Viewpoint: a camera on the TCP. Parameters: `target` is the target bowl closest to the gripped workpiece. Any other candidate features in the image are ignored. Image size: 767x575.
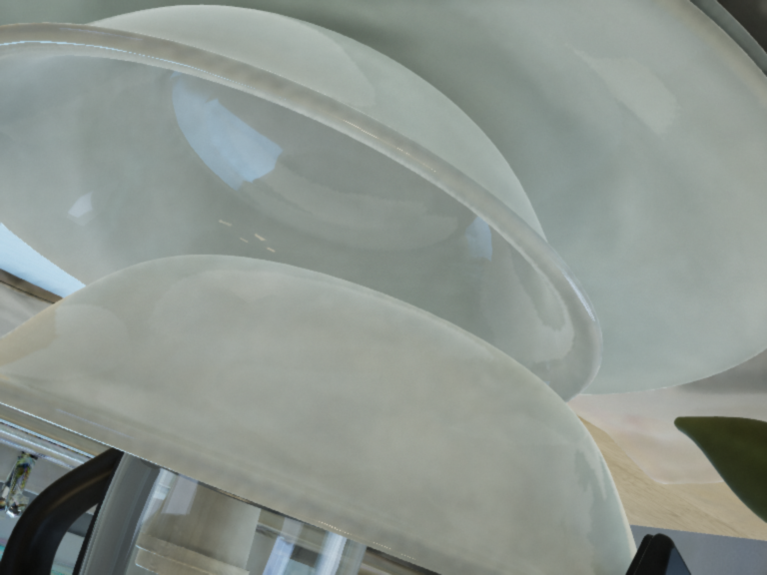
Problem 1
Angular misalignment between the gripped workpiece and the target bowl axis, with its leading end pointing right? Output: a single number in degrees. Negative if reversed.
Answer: 0.6
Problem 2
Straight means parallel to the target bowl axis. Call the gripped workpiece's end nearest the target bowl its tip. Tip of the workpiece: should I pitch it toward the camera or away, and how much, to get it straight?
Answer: Away, 4.6°
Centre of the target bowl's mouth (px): (262, 289)
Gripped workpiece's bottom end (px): (366, 344)
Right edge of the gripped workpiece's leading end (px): (541, 415)
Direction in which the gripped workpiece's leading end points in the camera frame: [0.34, -0.88, 0.32]
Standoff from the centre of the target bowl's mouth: 4 mm
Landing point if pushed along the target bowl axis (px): (372, 328)
